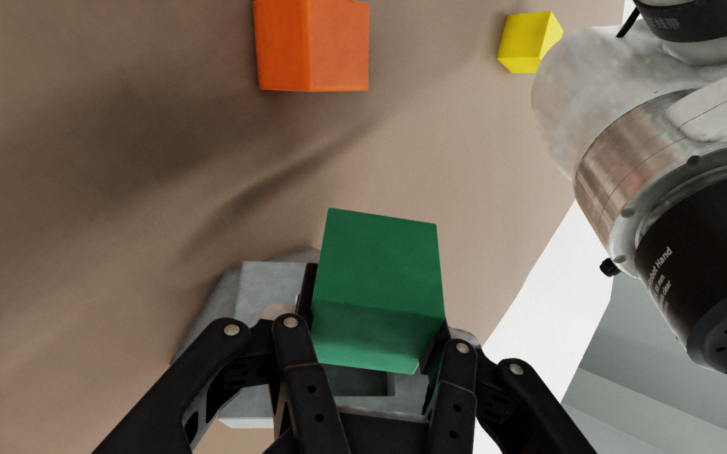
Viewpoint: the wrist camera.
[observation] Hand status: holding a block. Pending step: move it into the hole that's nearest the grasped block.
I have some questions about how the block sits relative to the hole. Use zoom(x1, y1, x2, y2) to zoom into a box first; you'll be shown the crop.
zoom(200, 200, 450, 450)
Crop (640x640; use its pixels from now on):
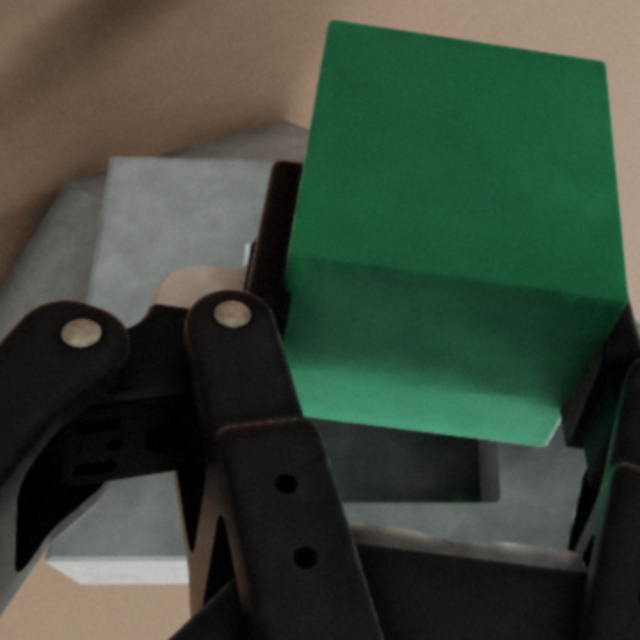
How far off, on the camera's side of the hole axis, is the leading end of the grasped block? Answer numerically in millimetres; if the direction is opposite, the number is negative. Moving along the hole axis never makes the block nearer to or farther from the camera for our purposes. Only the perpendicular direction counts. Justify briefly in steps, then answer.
Leading end at (417, 309), hole at (365, 365)
Gap along the axis ≈ 15.0 mm
Pushed straight in, it lands at (411, 335)
Its miss has a component of 37.7 px further from the camera
Scale that way ≈ 5.01 px/mm
Offset = 37.7 / 5.01 = 7.5 mm
=> -7.5
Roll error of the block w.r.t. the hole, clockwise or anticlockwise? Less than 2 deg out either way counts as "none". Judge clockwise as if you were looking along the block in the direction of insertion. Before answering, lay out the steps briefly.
Across its leading end, its midline runs from (288, 292) to (543, 326)
Matched to the hole, that would run from (287, 302) to (542, 315)
So it's rolled about 5° clockwise
=> clockwise
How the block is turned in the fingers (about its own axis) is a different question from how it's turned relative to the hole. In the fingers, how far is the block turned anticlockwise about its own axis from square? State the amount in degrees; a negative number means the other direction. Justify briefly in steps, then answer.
Across its leading end, its midline runs from (288, 292) to (543, 326)
Square in the fingers, that would run from (288, 292) to (543, 325)
So it's rolled about 0°
=> 0
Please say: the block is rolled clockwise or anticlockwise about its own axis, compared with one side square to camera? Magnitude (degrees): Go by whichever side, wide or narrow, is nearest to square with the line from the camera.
11 deg anticlockwise
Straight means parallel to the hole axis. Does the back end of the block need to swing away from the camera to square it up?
No
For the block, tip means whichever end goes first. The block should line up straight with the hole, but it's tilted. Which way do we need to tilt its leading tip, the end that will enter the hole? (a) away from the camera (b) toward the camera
a
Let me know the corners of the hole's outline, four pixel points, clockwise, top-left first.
(244, 242), (487, 246), (500, 502), (223, 502)
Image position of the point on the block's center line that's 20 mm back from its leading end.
(435, 248)
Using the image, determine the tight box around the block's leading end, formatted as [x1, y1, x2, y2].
[268, 189, 547, 449]
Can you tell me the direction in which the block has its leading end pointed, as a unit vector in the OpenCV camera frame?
[-0.16, 0.69, 0.71]
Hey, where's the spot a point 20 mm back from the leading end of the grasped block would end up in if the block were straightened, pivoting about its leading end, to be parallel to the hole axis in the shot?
(426, 269)
